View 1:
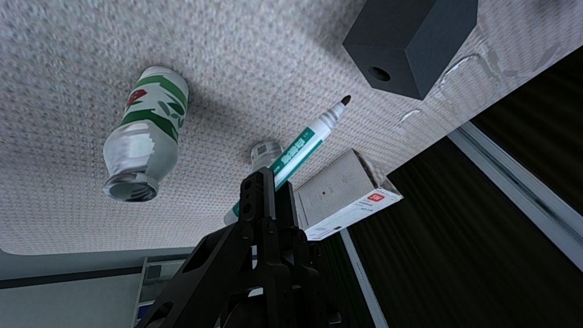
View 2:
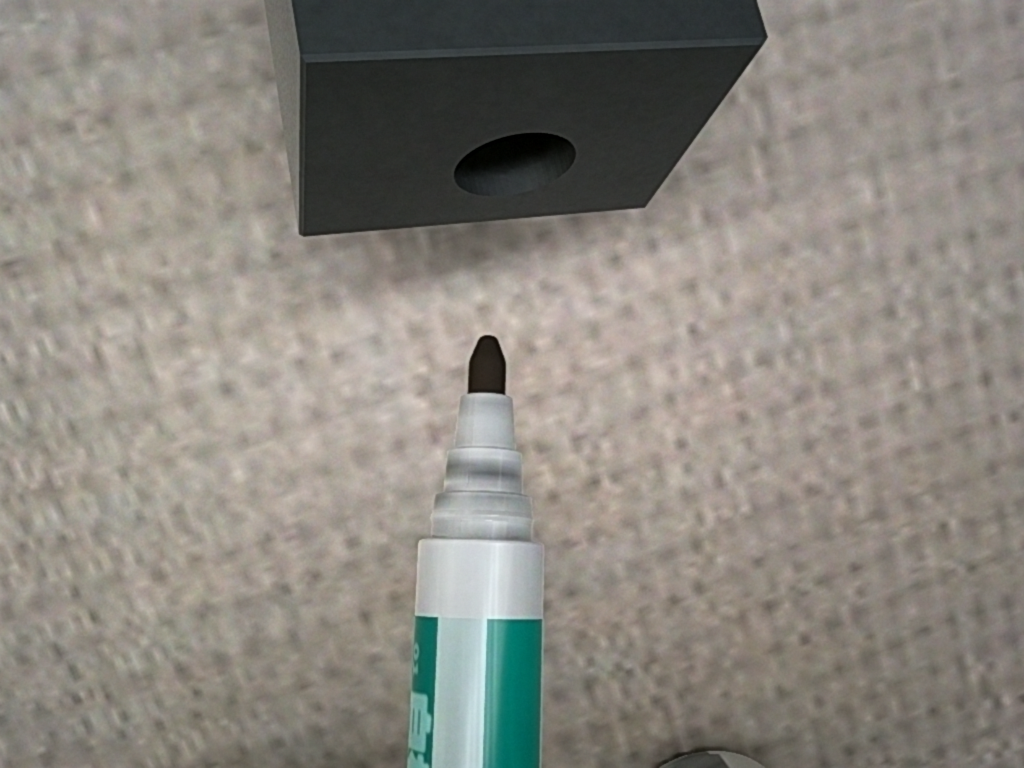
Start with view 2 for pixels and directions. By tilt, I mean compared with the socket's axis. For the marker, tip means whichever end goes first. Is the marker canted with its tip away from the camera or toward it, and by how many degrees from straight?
Tip toward the camera, 2°
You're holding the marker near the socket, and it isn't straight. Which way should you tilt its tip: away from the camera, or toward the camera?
away
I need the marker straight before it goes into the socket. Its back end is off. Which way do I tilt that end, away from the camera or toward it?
Toward the camera.
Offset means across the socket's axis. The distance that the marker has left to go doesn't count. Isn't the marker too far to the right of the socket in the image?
No
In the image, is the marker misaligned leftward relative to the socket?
Yes
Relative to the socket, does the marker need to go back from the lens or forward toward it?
Forward toward the lens, 4.0 mm.
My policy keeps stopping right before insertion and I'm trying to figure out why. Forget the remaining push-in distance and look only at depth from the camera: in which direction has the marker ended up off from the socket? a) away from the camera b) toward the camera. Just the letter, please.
a
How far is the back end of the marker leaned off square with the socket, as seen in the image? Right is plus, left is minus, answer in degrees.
-13°
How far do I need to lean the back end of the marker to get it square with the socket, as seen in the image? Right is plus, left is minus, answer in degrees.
13°
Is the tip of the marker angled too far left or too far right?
Too far right
